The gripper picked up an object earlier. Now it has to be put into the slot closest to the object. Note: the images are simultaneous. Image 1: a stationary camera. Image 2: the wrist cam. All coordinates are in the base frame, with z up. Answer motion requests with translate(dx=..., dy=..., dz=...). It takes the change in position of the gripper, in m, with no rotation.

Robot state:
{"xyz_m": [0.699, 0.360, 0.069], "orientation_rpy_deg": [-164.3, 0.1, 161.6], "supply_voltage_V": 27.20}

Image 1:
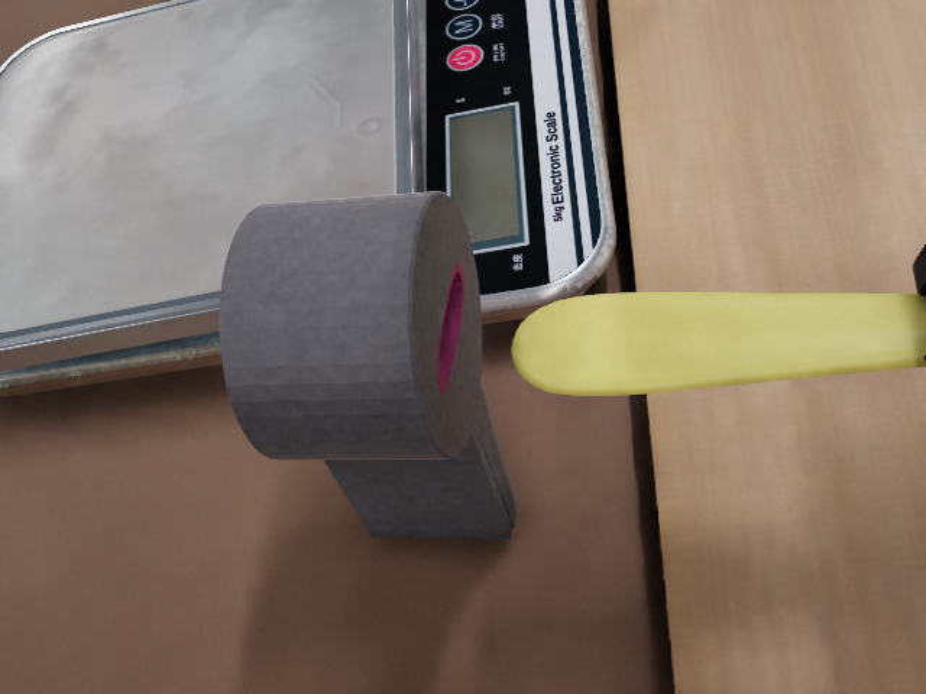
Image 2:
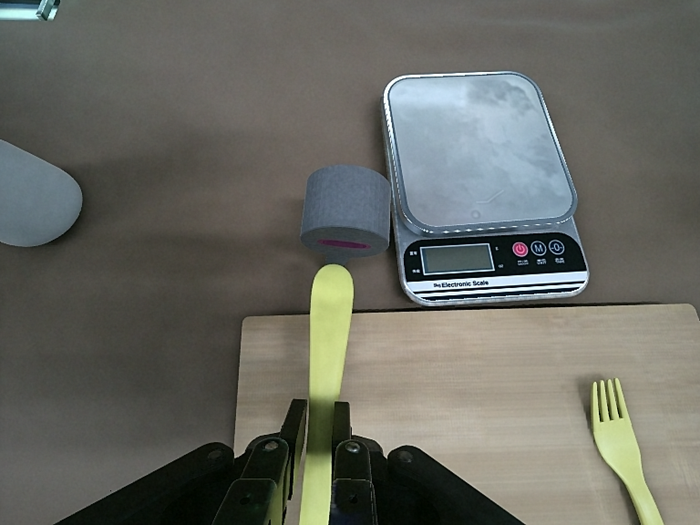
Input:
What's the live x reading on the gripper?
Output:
0.699
